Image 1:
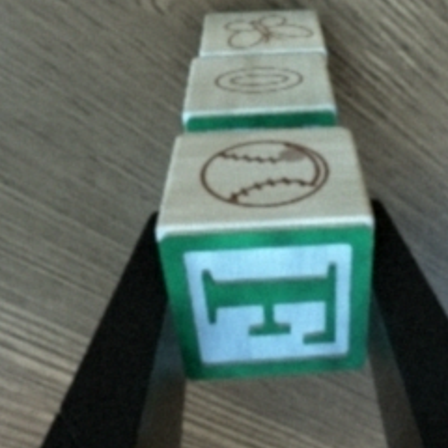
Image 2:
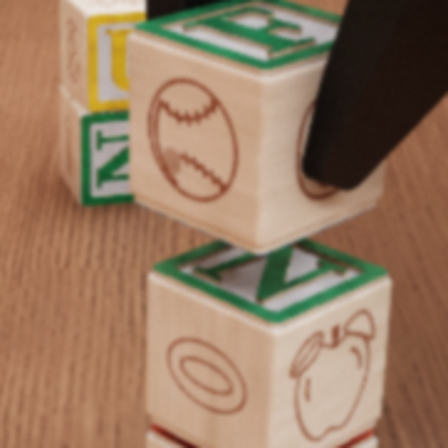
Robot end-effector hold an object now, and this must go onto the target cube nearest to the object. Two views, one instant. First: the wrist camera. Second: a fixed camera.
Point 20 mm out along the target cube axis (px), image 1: [268, 239]
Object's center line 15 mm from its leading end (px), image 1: [270, 249]
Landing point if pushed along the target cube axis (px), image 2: [252, 273]
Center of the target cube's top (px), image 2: [270, 268]
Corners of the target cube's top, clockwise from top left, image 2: [147, 266], [264, 221], [392, 271], [276, 323]
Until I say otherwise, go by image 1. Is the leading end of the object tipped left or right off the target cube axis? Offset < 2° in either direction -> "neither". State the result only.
neither
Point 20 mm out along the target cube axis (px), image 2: [275, 156]
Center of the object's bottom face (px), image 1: [269, 199]
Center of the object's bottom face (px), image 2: [255, 202]
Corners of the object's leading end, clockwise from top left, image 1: [178, 131], [349, 125], [346, 256], [199, 264]
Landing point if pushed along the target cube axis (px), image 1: [267, 163]
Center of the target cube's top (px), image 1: [265, 178]
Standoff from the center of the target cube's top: 12.7 mm
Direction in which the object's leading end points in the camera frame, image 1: [-0.10, -0.60, 0.79]
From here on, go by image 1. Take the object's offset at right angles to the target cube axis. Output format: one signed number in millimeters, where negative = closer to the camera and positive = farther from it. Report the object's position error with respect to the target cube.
-3.7
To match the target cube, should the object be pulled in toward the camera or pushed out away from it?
Pushed out
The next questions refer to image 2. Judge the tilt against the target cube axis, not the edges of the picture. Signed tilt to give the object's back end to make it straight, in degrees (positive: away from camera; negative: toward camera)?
+2°
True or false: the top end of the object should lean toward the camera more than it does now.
False
